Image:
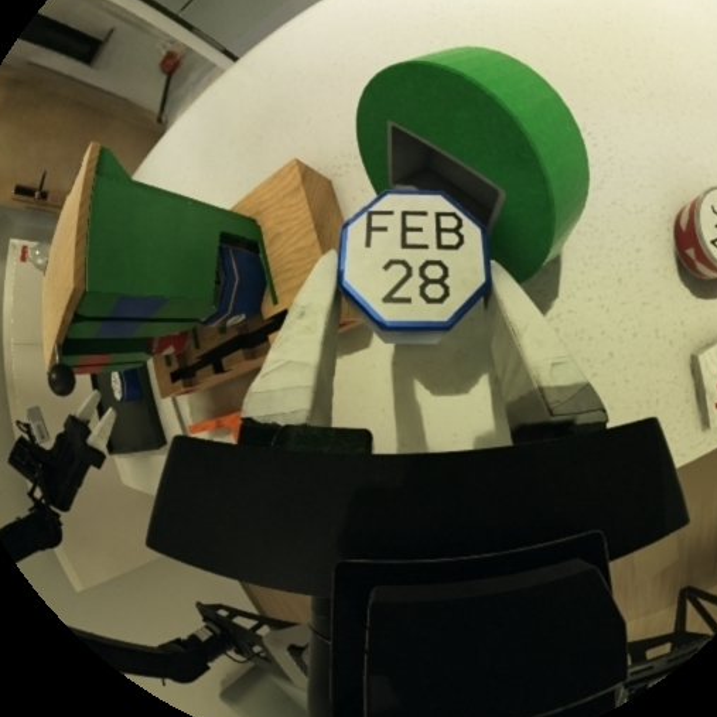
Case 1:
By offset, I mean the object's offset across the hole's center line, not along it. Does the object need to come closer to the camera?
Yes.
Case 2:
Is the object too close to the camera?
No.
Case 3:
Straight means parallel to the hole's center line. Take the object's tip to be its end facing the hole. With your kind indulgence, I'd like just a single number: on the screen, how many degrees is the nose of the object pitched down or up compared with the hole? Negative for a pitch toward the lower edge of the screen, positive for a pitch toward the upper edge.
+3°
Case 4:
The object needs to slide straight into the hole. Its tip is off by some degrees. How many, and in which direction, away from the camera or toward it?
6 degrees, toward the camera.
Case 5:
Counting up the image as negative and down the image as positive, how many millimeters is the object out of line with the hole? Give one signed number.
+20 mm
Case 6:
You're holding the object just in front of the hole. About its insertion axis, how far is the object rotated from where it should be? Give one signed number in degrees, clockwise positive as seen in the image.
+7°
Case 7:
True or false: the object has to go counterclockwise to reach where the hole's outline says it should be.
True.
